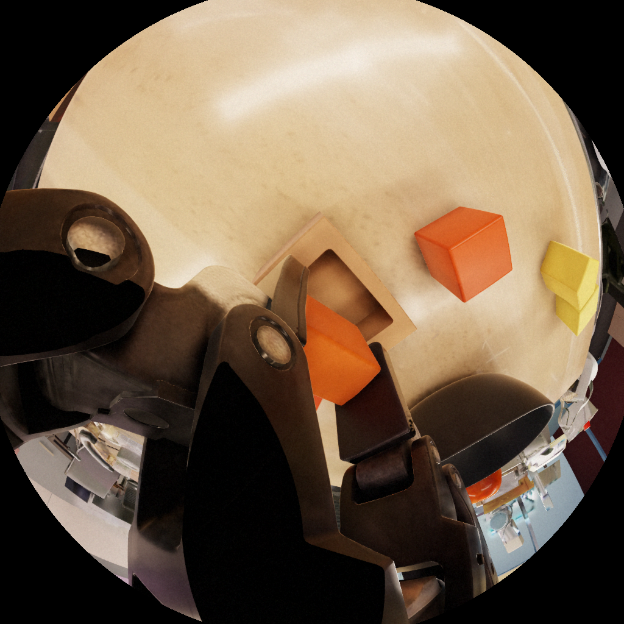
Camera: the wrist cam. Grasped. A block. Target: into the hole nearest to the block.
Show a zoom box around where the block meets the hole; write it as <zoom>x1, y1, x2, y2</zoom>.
<zoom>160, 170, 490, 500</zoom>
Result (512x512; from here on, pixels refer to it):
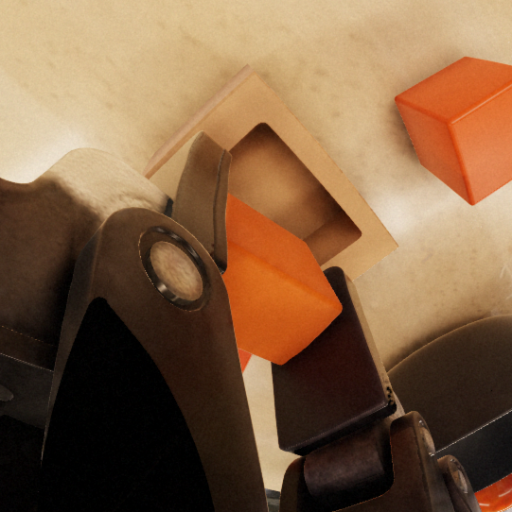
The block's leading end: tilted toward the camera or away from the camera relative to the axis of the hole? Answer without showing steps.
Away
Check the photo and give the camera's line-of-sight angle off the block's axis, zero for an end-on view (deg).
26°
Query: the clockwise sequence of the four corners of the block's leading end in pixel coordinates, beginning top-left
(182, 162), (306, 242), (262, 296), (139, 229)
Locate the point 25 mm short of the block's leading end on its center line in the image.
(241, 295)
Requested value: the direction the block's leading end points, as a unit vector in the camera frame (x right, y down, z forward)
[-0.14, -0.39, 0.91]
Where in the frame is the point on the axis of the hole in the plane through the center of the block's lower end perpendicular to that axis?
(285, 219)
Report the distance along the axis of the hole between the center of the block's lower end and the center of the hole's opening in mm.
4.0 mm
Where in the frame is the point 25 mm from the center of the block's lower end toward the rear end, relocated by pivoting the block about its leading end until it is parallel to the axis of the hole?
(225, 306)
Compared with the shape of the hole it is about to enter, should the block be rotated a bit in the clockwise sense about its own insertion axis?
Yes
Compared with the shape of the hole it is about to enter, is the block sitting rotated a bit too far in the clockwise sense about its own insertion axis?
No
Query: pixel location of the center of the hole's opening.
(283, 211)
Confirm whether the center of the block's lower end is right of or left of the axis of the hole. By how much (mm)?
Left, 14.7 mm
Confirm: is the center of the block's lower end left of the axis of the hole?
Yes
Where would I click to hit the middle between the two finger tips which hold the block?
(245, 240)
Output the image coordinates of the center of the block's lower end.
(226, 236)
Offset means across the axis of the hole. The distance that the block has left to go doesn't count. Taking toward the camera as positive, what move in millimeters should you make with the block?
2.4 mm
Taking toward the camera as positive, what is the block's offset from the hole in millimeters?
-2.4 mm
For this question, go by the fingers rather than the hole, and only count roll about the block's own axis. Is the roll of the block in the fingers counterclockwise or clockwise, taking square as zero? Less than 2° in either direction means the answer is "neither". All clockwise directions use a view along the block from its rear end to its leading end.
Counterclockwise
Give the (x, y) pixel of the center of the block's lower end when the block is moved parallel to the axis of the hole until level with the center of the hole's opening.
(226, 228)
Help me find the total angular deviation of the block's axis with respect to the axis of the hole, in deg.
9°
